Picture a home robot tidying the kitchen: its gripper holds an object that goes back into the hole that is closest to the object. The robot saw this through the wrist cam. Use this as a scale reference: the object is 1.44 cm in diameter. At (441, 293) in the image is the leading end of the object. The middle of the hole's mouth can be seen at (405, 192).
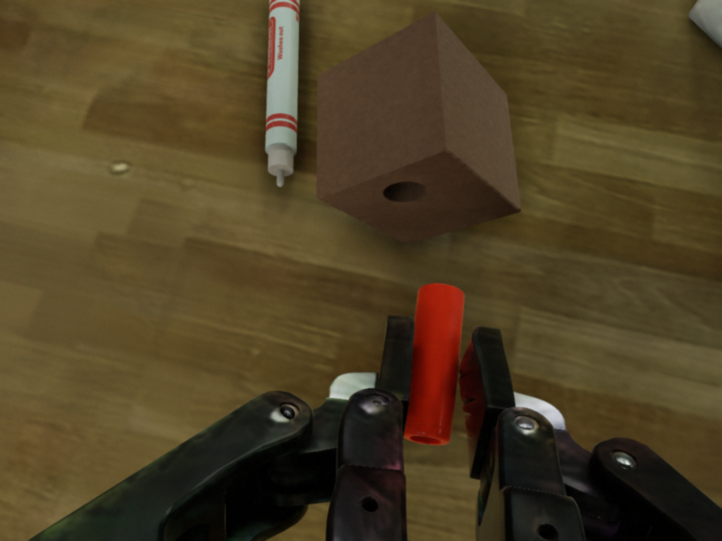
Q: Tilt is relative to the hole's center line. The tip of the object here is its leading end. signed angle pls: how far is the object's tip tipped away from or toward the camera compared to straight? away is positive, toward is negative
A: +10°
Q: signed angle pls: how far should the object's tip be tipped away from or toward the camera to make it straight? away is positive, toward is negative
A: -10°
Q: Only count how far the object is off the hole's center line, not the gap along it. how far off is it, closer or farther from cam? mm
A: closer, 2.8 mm
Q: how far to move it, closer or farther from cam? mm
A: farther, 2.8 mm
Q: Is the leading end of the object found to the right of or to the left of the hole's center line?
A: right
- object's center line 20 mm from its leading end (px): (434, 354)
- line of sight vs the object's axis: 64 degrees
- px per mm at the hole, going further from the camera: 1.3
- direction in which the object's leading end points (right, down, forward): [0.16, -0.88, 0.45]
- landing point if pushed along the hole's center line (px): (433, 186)
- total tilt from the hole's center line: 13 degrees
